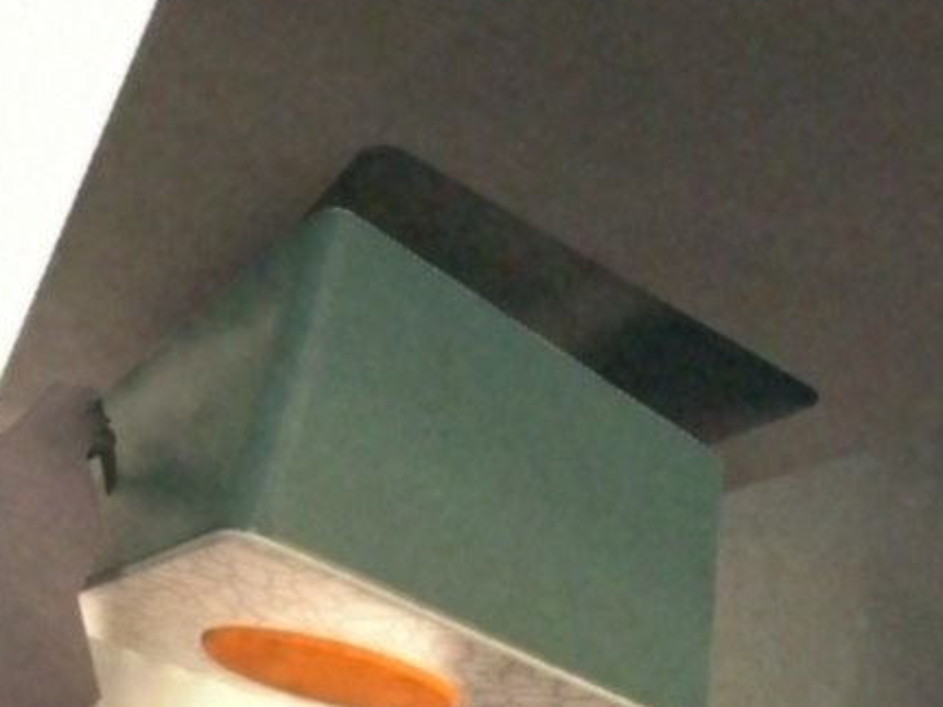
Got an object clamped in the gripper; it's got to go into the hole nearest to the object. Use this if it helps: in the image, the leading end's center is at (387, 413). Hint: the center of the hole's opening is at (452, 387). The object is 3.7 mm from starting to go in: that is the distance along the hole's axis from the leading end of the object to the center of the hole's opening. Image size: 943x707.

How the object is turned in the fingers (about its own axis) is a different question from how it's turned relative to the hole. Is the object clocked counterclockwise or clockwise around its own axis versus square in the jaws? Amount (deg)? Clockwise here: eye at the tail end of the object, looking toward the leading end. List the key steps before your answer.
Across its leading end, its midline runs from (191, 305) to (546, 502)
Square in the fingers, that would run from (196, 300) to (539, 503)
So it's rolled about 3° counterclockwise
=> 3° counterclockwise
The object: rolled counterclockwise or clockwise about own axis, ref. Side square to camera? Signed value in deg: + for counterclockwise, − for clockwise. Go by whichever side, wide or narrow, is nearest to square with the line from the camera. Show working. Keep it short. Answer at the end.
Across its leading end, its midline runs from (191, 305) to (546, 502)
Square to the camera, that would run from (169, 366) to (615, 463)
So it's rolled about 32° clockwise
=> -32
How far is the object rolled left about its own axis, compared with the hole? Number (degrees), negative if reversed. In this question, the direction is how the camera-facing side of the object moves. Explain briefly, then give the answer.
Across its leading end, its midline runs from (191, 305) to (546, 502)
Matched to the hole, that would run from (180, 316) to (563, 496)
So it's rolled about 6° right
=> -6
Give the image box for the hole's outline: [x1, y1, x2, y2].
[166, 133, 833, 524]
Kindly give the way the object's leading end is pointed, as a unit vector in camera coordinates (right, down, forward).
[0.24, -0.89, 0.38]
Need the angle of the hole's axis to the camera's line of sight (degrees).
59
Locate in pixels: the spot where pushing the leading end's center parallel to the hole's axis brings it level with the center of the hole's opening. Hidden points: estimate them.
(396, 374)
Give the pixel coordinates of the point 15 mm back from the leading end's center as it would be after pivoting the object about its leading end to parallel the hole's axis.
(348, 587)
